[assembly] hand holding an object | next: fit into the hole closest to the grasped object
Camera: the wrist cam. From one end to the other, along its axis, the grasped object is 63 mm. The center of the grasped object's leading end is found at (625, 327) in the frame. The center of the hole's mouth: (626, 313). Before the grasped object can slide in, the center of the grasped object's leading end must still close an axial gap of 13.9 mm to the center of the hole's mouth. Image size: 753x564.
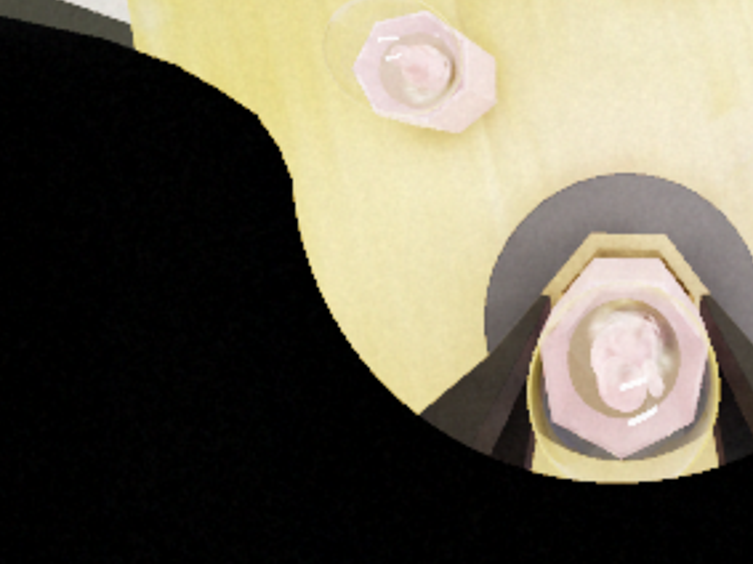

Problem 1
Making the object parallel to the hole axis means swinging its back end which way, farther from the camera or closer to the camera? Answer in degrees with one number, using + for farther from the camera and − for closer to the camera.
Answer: 4
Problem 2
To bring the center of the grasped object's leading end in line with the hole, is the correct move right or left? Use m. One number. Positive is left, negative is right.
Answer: -0.001
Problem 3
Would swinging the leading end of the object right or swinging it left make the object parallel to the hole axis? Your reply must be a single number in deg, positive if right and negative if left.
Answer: -1
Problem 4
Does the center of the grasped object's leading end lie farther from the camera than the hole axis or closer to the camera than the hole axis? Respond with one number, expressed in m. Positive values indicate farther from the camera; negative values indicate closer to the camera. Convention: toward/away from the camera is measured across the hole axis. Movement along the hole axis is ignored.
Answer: 0.001
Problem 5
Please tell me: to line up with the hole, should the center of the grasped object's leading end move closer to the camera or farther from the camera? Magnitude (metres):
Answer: 0.001 m closer
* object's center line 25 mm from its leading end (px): (625, 351)
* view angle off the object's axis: 14°
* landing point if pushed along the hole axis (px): (624, 315)
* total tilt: 4°
